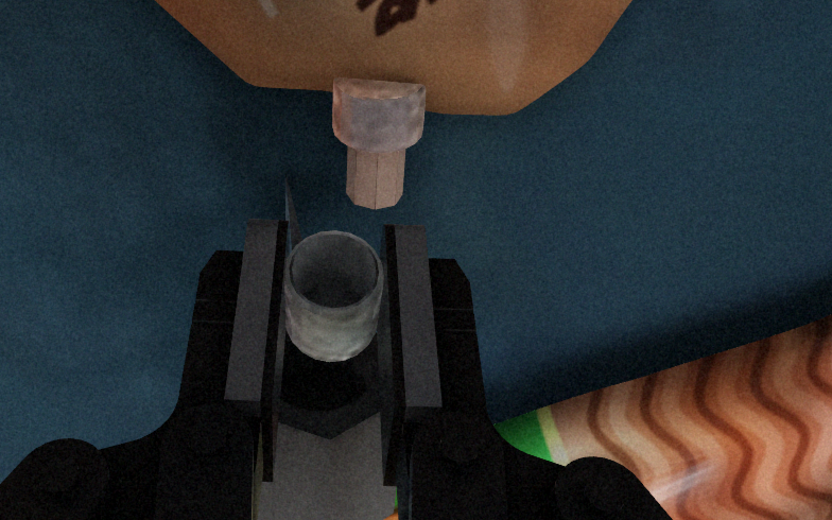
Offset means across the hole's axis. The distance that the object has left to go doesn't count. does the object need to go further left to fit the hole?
yes
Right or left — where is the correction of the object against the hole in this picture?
Left
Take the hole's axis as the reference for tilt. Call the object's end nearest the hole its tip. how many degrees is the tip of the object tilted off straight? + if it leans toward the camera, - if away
-22°
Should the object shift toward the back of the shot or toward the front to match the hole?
Toward the front
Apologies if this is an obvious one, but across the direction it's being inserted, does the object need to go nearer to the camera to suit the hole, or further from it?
nearer
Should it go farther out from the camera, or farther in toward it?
Farther in toward the camera, 4.7 mm.
